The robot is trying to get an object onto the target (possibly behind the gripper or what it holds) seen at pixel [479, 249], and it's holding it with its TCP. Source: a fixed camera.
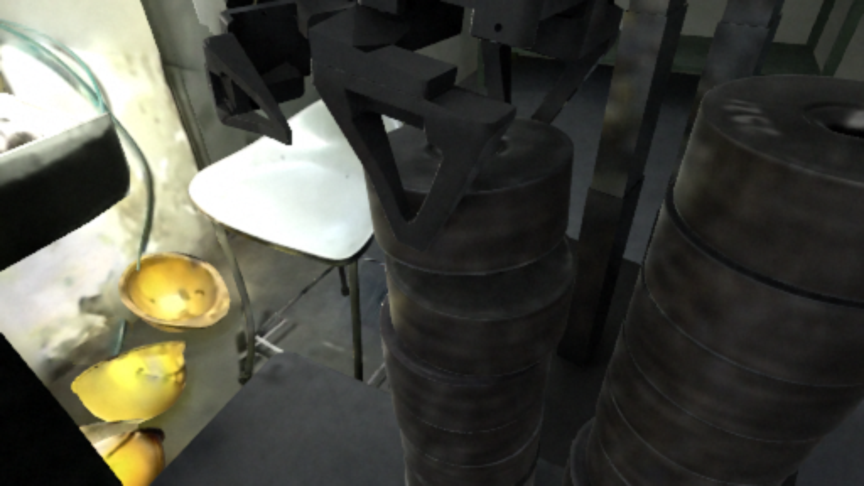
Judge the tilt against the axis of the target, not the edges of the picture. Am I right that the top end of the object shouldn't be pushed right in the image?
No
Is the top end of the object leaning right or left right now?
Left
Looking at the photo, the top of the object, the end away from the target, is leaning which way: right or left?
left
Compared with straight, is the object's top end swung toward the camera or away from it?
The top end is swung away from the camera.
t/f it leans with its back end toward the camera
false
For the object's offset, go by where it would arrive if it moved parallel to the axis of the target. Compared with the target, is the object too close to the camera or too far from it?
Too far
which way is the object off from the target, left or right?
left
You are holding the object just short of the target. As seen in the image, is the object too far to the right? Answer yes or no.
No
